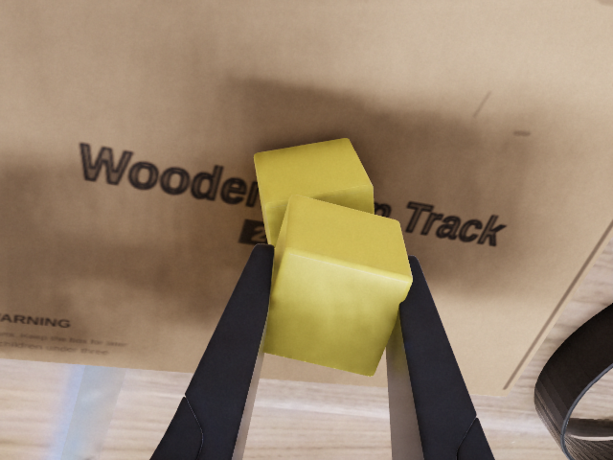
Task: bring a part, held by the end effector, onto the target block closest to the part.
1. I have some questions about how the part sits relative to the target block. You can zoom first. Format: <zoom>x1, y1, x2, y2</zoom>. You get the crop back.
<zoom>220, 110, 460, 350</zoom>
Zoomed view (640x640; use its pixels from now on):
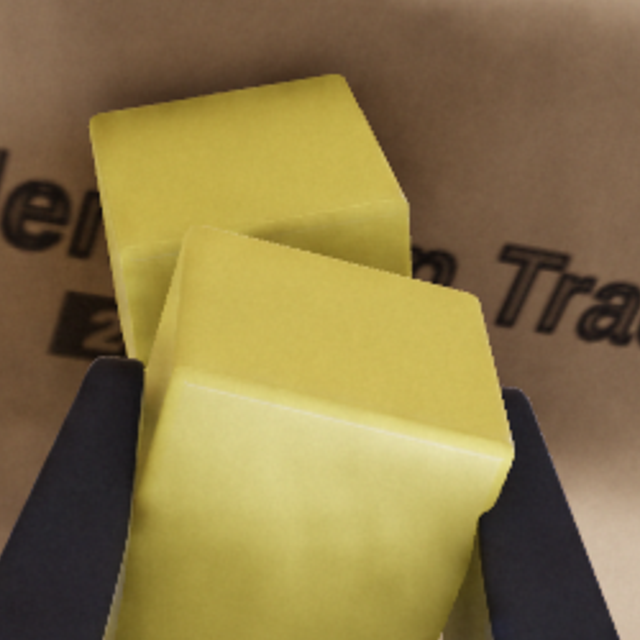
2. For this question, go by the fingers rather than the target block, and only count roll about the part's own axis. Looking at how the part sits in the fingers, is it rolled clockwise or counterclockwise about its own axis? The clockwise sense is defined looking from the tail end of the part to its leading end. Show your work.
Across its leading end, its midline runs from (151, 347) to (434, 417)
Square in the fingers, that would run from (147, 371) to (440, 394)
So it's rolled about 11° clockwise
Answer: clockwise
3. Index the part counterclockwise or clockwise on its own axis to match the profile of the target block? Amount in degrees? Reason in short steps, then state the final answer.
Across its leading end, its midline runs from (151, 347) to (434, 417)
Matched to the target block, that would run from (148, 394) to (441, 371)
So it's rolled about 21° clockwise
Answer: 21 degrees counterclockwise
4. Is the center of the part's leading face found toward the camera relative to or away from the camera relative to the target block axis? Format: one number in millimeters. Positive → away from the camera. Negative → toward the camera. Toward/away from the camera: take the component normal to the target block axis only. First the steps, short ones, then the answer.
Leading end at (294, 383), target block at (278, 345)
Gap along the axis ≈ 6.3 mm
Pushed straight on, it lands at (279, 341)
Its miss has a component of 3.9 px toward the camera
Scale that way ≈ 8.84 px/mm
Offset = 3.9 / 8.84 = 0.4 mm
Answer: -0.4
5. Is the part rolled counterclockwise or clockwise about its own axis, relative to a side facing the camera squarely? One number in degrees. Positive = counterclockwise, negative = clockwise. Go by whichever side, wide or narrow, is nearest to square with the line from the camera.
-18
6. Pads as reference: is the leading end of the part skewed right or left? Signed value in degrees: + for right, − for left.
0
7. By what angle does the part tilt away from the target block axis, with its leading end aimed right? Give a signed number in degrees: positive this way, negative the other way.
9
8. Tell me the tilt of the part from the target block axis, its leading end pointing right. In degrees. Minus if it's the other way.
9
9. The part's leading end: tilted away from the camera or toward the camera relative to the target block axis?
away
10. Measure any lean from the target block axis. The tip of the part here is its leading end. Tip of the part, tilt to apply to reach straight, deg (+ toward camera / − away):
11°
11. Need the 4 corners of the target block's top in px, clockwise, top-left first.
(118, 252), (413, 200), (420, 429), (153, 479)
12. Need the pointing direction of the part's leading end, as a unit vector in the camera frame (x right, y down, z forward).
[0.02, -0.46, 0.89]
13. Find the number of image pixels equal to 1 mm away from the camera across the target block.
8.8
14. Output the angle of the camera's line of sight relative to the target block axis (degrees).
38
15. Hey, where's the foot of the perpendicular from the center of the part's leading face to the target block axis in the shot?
(292, 387)
